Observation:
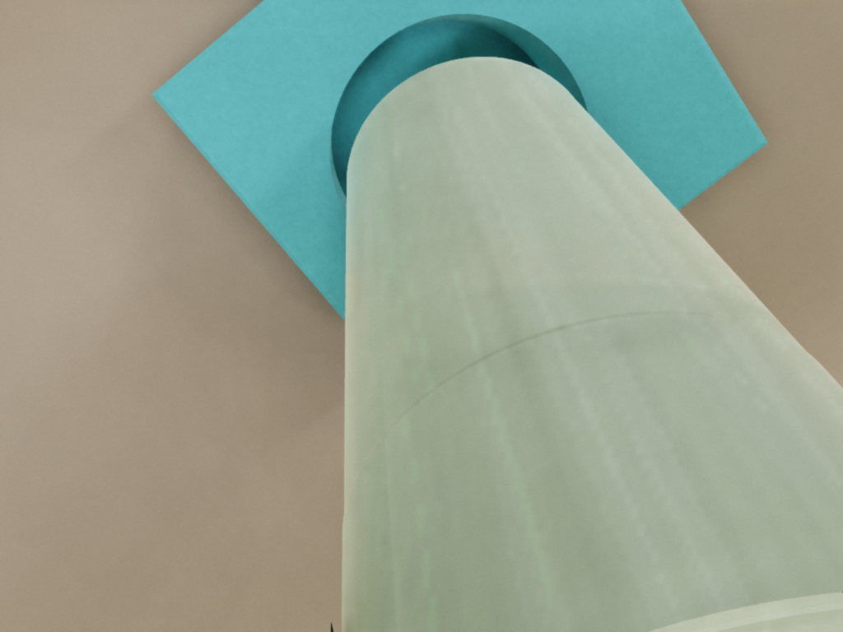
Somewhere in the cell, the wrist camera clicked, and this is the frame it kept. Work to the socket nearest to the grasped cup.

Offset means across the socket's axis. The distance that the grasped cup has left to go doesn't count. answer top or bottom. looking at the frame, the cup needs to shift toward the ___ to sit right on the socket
top

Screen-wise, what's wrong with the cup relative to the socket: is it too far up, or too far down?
It's too far down on the screen.

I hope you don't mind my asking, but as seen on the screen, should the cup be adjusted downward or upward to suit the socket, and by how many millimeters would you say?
Upward, 4.1 mm

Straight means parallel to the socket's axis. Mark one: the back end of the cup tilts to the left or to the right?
right

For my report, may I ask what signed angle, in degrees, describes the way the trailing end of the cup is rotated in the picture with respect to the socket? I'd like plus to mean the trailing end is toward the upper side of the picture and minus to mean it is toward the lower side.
-22°

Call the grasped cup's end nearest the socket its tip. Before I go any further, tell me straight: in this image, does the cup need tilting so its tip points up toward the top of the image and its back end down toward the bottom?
No

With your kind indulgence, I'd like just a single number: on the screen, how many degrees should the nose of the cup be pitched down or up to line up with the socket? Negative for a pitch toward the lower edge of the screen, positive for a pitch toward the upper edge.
-22°
